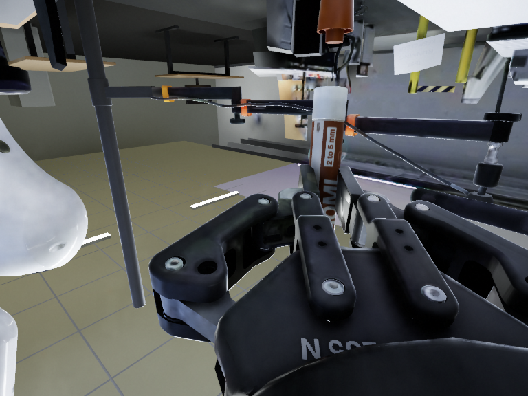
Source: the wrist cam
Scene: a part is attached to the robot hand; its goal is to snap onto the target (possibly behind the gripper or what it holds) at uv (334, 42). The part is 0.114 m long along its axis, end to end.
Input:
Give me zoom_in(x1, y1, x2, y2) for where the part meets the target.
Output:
zoom_in(260, 30, 390, 160)
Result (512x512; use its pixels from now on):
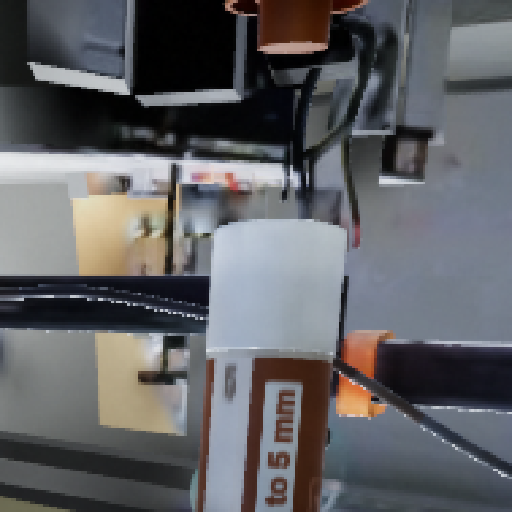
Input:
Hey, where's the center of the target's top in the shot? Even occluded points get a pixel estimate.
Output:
(292, 48)
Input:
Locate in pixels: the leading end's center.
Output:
(280, 231)
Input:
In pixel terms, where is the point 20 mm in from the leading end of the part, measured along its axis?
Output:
(267, 380)
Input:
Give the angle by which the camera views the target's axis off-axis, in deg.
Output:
82.1
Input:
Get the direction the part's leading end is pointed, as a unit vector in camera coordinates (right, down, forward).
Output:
[0.05, -0.98, -0.18]
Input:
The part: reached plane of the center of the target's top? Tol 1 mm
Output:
No
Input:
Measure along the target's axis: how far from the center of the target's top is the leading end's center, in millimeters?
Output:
23 mm
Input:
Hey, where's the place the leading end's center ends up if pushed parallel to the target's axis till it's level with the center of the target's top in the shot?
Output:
(293, 43)
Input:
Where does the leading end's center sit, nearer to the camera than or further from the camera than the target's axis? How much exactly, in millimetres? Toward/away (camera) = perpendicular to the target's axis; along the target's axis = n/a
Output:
Unclear from this view: somewhere between 8 mm nearer and 2 mm further. A closer look or another angle would help.
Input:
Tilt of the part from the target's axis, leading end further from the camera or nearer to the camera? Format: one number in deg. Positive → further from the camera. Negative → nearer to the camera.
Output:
9.7
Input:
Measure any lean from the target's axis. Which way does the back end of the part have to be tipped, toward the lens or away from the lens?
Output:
Away from the lens
